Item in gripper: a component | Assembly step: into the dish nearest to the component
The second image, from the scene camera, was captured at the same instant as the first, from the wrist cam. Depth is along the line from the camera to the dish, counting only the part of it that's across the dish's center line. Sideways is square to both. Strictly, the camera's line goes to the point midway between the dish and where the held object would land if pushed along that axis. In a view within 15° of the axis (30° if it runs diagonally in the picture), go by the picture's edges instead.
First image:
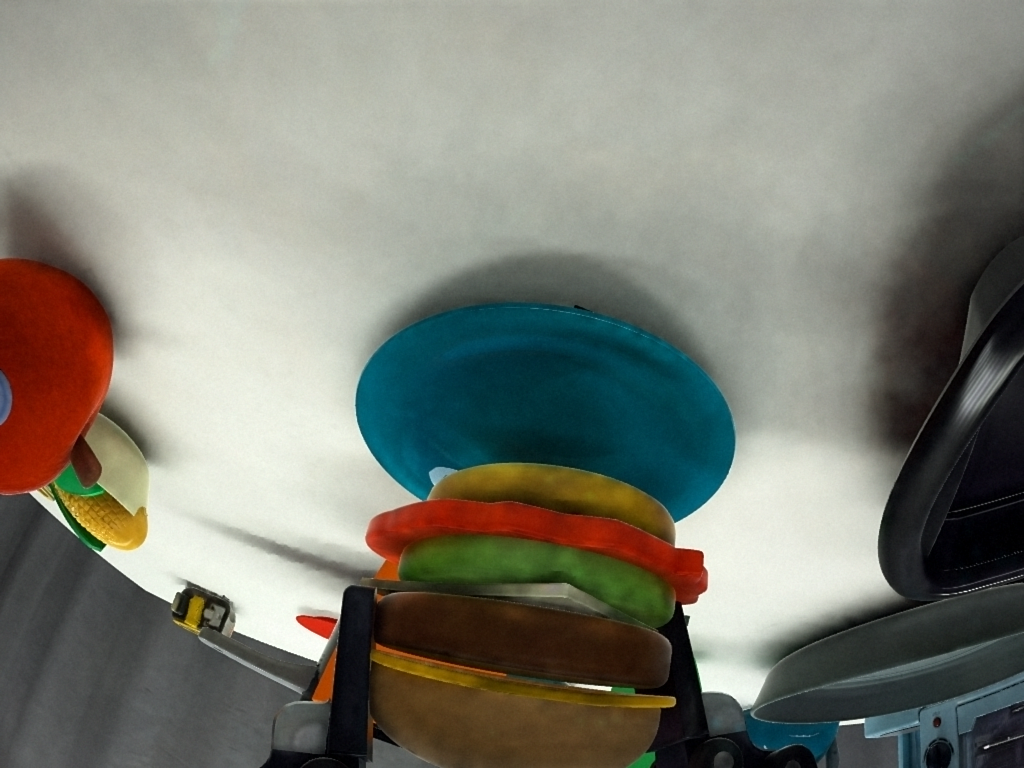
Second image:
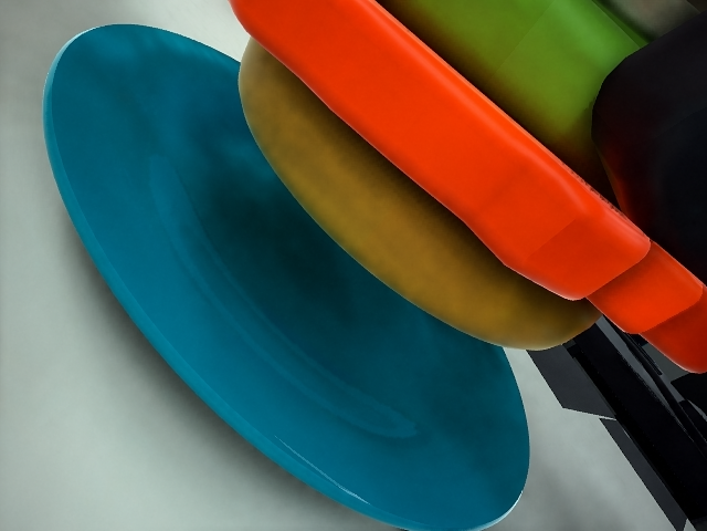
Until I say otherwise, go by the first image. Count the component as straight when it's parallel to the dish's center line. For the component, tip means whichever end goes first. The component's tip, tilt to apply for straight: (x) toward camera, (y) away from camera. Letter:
y
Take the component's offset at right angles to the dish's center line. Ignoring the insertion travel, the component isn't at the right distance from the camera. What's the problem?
It's too far from the camera.
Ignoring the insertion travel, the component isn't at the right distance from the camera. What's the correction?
Bring it closer to the camera.
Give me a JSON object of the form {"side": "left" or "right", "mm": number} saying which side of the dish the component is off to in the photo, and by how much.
{"side": "right", "mm": 5}
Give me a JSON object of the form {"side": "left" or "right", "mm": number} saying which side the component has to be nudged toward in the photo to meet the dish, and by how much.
{"side": "left", "mm": 5}
